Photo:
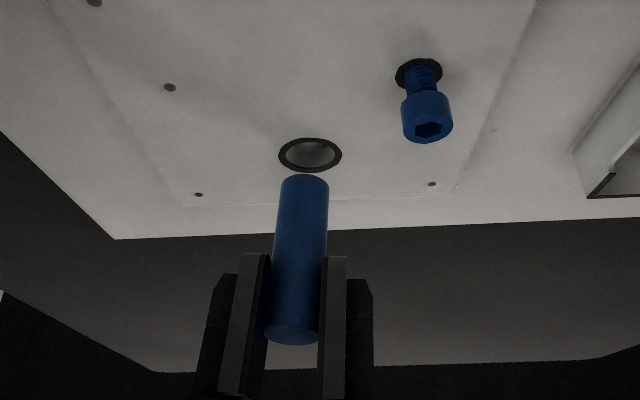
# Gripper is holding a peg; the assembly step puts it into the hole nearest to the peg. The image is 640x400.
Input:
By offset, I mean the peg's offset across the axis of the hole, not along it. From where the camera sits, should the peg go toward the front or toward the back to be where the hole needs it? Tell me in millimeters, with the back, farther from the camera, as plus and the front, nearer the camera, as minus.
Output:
+1.7 mm

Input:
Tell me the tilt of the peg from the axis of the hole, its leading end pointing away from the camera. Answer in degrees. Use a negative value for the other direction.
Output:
7.3

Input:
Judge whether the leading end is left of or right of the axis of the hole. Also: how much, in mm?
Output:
1.9 mm left

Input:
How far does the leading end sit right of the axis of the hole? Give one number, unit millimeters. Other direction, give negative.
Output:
-1.9

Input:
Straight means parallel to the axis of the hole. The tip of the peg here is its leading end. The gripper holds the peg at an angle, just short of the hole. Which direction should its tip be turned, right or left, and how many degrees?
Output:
Left, 5.0 degrees

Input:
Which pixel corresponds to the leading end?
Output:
x=305, y=187

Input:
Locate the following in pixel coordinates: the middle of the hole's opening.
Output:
x=310, y=156

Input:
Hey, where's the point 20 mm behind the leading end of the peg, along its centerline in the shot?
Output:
x=300, y=240

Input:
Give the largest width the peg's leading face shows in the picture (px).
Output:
49

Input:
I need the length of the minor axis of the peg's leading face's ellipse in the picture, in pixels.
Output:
29

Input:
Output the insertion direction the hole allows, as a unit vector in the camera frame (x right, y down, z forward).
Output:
[-0.03, -0.88, 0.47]

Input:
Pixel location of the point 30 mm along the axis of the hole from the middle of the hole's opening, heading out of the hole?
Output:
x=312, y=236

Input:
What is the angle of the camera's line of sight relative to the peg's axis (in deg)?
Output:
53.3

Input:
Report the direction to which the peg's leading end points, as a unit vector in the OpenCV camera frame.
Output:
[0.06, -0.81, 0.58]

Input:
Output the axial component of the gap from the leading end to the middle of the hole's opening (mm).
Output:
13.4

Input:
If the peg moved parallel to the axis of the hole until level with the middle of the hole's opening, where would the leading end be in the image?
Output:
x=304, y=153

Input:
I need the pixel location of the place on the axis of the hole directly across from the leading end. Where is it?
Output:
x=311, y=190
